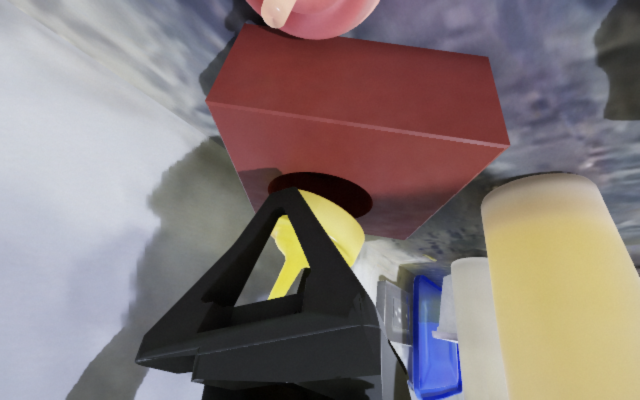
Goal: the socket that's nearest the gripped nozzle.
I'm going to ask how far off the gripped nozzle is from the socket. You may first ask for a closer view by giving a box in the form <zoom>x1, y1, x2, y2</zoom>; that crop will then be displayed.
<zoom>250, 140, 450, 340</zoom>
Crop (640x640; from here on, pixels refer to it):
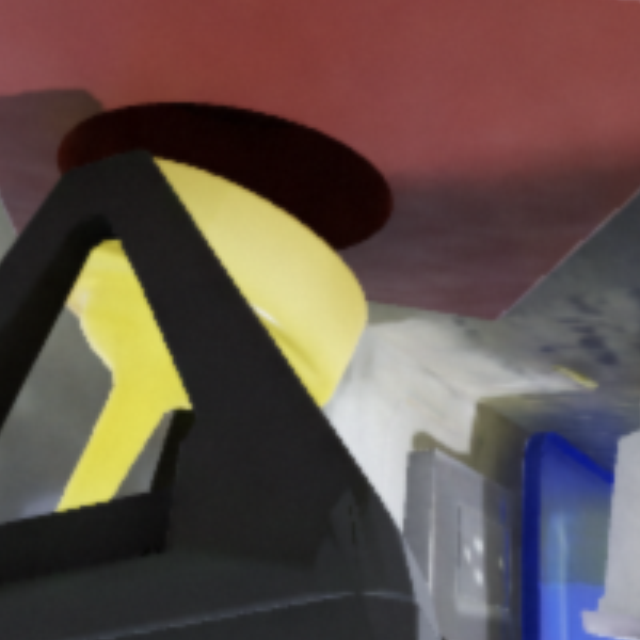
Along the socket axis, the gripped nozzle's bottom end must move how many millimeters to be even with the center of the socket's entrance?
9.1 mm
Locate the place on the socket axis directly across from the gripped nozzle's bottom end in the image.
[214, 239]
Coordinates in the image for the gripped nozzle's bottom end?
[218, 256]
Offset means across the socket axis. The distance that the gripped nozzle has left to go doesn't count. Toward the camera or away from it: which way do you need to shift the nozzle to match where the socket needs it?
Toward
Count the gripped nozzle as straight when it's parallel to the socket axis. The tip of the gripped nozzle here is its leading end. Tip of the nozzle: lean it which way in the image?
Left
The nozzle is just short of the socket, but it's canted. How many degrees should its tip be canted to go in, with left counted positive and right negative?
+18°
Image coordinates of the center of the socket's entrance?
[222, 193]
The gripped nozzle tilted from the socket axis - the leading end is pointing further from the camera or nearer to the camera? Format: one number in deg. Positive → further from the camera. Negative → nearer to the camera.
+3
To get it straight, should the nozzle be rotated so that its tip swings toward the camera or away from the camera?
Toward the camera
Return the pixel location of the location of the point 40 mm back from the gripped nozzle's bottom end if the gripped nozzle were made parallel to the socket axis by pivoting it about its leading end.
[180, 489]
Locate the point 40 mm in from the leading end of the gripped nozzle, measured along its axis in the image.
[105, 461]
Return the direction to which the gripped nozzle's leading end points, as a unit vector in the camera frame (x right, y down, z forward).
[0.44, -0.76, 0.48]
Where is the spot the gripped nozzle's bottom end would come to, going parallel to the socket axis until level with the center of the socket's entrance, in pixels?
[226, 211]
